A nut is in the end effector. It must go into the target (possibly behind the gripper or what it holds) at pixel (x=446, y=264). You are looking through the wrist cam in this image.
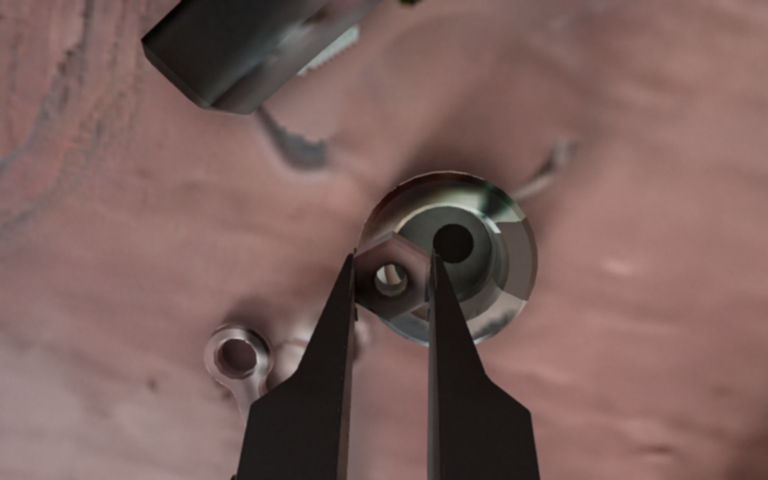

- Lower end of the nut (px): (391, 269)
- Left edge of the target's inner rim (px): (385, 263)
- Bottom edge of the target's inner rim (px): (444, 323)
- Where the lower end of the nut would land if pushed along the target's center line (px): (393, 263)
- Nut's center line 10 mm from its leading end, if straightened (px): (386, 282)

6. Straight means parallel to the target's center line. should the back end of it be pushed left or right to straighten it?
left

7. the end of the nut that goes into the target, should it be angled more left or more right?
right
